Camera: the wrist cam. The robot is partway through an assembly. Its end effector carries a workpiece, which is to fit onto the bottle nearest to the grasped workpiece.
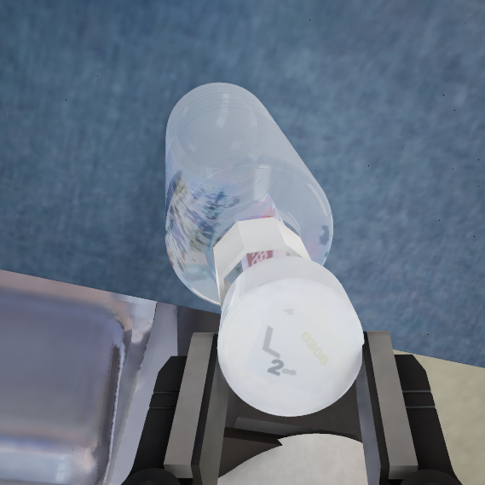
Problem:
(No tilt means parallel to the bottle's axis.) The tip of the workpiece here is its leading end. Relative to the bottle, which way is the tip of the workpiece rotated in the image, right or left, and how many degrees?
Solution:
Right, 3 degrees
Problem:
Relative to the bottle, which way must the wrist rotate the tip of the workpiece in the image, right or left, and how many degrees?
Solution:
Left, 3 degrees
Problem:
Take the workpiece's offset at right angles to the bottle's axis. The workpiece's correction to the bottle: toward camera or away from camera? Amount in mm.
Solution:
Toward camera, 4.3 mm.
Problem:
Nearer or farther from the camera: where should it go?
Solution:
nearer
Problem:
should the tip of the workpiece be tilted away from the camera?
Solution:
no
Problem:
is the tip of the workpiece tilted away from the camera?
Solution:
yes
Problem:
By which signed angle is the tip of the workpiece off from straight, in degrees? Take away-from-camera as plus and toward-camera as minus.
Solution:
+14°
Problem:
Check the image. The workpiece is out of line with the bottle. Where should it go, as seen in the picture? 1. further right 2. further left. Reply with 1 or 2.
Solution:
2
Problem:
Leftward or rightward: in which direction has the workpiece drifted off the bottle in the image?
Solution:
Rightward
